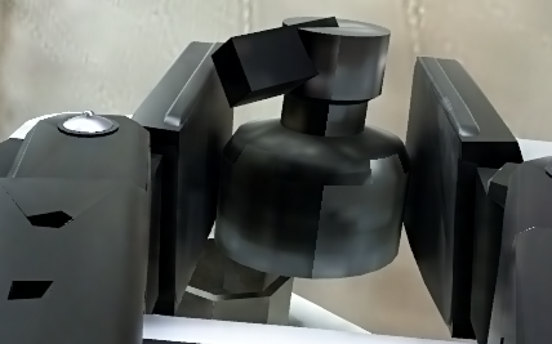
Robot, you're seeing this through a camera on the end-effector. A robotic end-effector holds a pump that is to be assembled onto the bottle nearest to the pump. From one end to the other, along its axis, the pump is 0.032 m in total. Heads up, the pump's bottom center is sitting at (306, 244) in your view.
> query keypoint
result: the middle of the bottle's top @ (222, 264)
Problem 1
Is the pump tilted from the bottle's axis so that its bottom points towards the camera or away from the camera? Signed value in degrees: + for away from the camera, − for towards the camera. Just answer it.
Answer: -5
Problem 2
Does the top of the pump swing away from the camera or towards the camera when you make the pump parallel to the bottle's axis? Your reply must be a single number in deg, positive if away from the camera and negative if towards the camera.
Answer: -5
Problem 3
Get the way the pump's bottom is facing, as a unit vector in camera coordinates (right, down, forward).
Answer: [-0.13, 0.96, 0.24]
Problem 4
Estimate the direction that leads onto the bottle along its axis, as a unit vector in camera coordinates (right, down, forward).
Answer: [-0.13, 0.94, 0.31]
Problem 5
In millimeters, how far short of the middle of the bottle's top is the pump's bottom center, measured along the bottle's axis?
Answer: 4.5 mm
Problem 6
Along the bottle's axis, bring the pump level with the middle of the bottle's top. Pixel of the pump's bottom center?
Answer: (302, 273)
